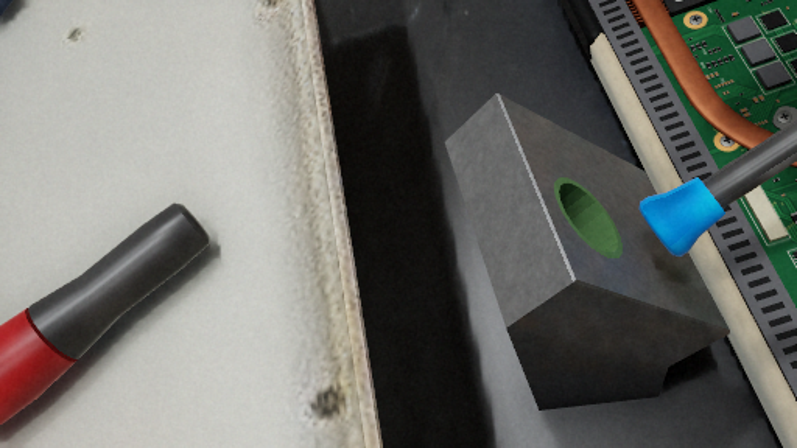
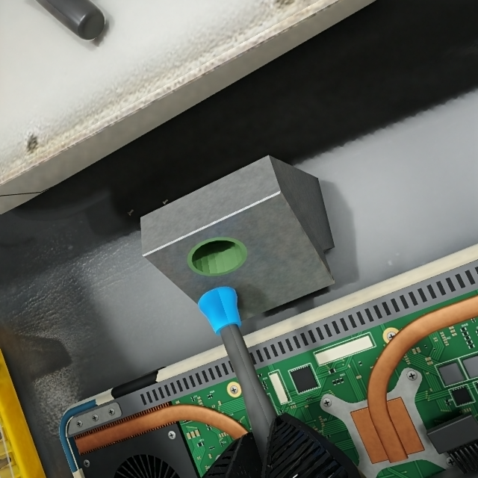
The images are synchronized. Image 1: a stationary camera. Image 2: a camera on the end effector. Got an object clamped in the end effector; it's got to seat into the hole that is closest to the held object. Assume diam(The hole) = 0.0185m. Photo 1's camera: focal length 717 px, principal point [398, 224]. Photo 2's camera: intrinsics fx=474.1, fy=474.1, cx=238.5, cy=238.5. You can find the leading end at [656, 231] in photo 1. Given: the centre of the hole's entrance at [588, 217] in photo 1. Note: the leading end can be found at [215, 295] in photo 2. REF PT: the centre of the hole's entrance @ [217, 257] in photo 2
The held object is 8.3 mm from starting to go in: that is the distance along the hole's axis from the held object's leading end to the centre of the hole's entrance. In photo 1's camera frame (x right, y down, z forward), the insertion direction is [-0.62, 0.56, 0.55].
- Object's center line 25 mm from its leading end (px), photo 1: [762, 162]
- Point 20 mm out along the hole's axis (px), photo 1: [663, 162]
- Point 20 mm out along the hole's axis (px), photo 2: [226, 303]
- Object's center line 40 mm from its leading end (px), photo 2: [256, 401]
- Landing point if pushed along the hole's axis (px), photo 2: [212, 277]
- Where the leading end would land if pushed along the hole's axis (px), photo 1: [625, 252]

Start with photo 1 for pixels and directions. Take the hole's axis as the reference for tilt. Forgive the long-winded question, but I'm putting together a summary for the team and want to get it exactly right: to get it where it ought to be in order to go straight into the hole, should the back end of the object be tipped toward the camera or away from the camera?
Toward

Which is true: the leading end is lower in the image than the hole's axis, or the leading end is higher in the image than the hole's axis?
Lower

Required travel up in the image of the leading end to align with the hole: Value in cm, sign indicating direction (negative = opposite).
1.09

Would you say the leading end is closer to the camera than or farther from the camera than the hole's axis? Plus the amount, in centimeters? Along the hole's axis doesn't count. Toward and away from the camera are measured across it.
Farther, 0.44 cm

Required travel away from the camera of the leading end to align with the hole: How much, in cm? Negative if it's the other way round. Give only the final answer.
-0.44
